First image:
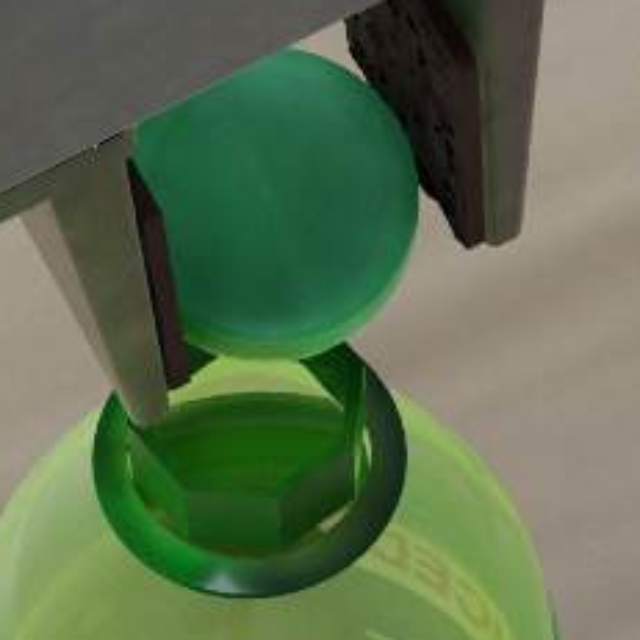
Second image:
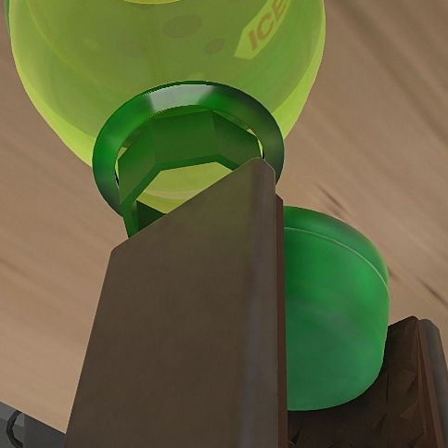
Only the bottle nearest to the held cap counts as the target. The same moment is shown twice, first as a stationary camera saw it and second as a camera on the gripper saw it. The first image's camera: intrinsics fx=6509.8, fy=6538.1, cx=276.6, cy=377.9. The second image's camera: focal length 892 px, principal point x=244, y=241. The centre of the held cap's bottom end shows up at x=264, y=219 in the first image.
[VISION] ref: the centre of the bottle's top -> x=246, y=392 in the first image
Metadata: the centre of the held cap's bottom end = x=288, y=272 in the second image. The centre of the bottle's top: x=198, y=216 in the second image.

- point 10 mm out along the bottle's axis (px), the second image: x=204, y=260
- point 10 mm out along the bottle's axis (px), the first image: x=243, y=345
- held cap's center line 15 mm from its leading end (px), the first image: x=269, y=190
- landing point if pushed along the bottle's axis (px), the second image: x=272, y=207

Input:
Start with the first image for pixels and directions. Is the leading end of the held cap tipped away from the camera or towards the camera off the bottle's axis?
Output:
away

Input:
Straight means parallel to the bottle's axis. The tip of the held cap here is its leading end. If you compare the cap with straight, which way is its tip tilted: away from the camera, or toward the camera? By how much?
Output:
Away from the camera, 19 degrees

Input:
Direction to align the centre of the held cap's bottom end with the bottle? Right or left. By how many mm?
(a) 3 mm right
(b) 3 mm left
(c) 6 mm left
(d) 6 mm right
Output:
b

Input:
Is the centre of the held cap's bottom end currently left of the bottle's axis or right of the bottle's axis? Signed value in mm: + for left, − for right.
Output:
-3
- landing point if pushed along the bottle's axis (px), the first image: x=268, y=291

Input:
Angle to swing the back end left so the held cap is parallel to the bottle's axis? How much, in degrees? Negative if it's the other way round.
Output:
2

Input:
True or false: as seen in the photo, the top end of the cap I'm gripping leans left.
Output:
False

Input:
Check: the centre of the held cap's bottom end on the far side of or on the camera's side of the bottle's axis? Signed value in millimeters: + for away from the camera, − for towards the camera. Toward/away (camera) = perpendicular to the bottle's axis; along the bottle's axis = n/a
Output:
12

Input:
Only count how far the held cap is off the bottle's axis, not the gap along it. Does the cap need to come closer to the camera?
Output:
Yes.

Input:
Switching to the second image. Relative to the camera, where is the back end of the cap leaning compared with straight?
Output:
Away from the camera

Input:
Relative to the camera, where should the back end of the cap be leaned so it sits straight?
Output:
Toward the camera
